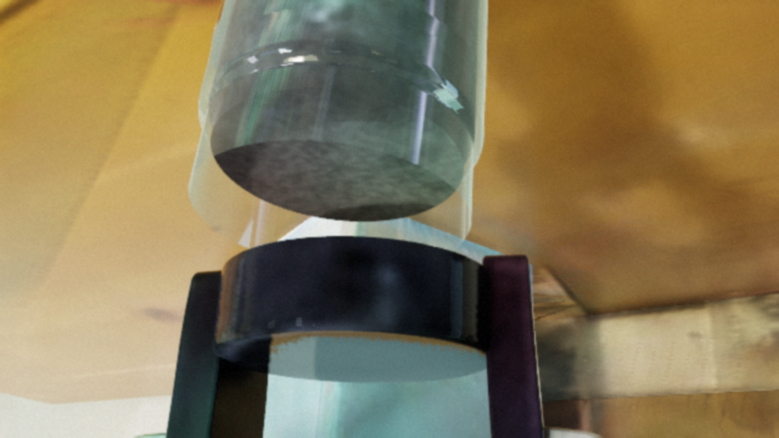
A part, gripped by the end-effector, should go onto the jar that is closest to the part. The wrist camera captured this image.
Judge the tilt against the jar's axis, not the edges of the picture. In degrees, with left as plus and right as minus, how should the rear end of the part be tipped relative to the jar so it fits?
+4°
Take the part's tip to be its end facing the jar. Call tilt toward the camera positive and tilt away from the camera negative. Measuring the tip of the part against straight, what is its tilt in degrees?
+4°
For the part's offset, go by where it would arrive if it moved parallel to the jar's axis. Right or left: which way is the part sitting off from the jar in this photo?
right
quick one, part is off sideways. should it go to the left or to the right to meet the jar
to the left
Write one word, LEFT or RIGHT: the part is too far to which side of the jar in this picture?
RIGHT
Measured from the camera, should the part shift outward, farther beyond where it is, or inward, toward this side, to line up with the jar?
Inward
